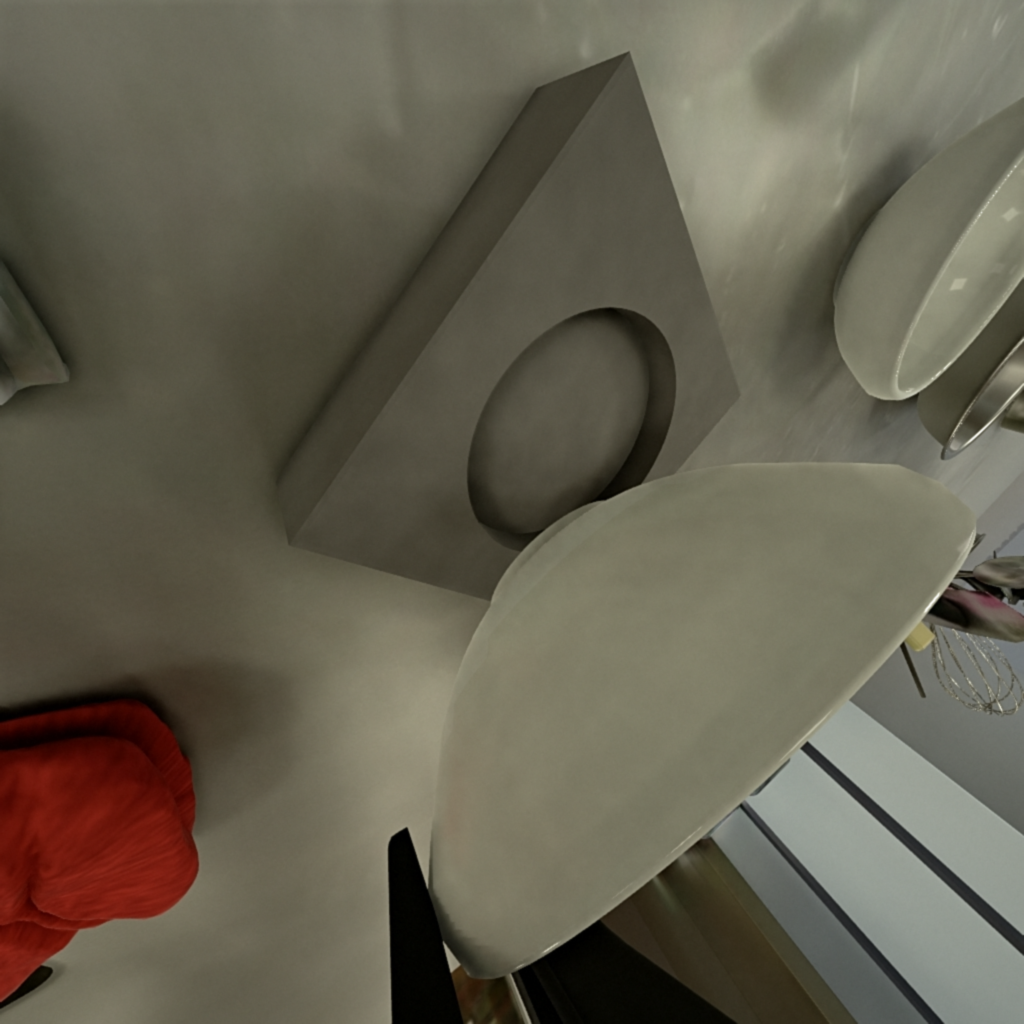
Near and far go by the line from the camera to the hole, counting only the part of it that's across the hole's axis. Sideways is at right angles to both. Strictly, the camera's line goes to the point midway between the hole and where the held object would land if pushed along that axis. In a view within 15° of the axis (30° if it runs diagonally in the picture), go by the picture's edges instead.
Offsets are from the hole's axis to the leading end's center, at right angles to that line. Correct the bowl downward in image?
No

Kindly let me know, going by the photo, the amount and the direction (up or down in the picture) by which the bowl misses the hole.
Down, 31.6 mm

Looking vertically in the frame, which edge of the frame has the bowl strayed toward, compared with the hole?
The bottom edge

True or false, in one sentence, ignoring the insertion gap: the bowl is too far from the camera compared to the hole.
False, it is not too far from the camera.

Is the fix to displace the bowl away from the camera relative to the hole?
Yes

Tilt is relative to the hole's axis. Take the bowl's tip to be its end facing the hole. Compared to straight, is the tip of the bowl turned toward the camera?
Yes

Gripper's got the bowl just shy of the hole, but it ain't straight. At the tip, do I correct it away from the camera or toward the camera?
Away

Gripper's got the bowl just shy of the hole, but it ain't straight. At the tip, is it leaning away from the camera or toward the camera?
Toward

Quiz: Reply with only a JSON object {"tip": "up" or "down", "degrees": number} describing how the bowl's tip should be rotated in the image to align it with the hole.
{"tip": "down", "degrees": 3.3}

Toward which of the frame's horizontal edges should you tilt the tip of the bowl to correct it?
Toward the bottom edge

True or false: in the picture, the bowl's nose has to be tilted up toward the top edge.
False
